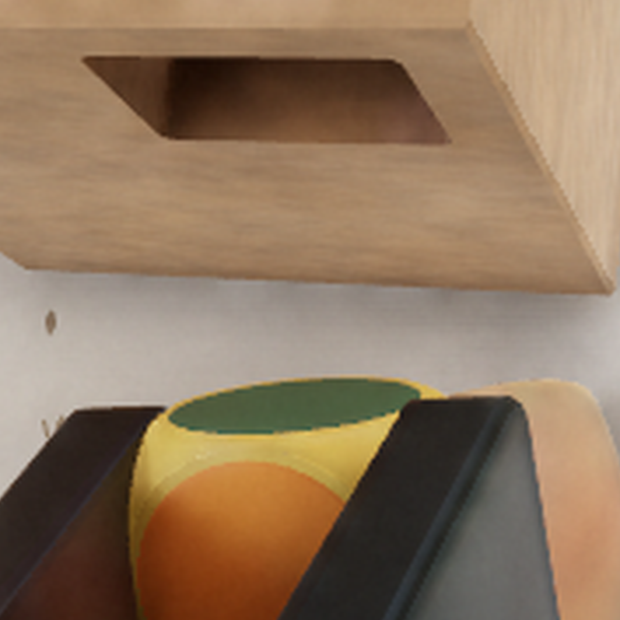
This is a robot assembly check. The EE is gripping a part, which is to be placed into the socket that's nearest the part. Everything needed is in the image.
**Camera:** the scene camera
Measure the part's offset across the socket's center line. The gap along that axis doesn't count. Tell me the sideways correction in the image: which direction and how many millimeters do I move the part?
Left, 3.6 mm
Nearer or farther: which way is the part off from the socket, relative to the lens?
Farther
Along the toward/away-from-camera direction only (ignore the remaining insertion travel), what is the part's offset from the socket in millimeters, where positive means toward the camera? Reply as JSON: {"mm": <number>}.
{"mm": -3.9}
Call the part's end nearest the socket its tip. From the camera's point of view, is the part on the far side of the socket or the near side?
The far side
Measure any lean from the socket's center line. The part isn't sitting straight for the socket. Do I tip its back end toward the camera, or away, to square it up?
Toward
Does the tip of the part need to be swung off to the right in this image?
Yes.
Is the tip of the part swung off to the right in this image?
No.
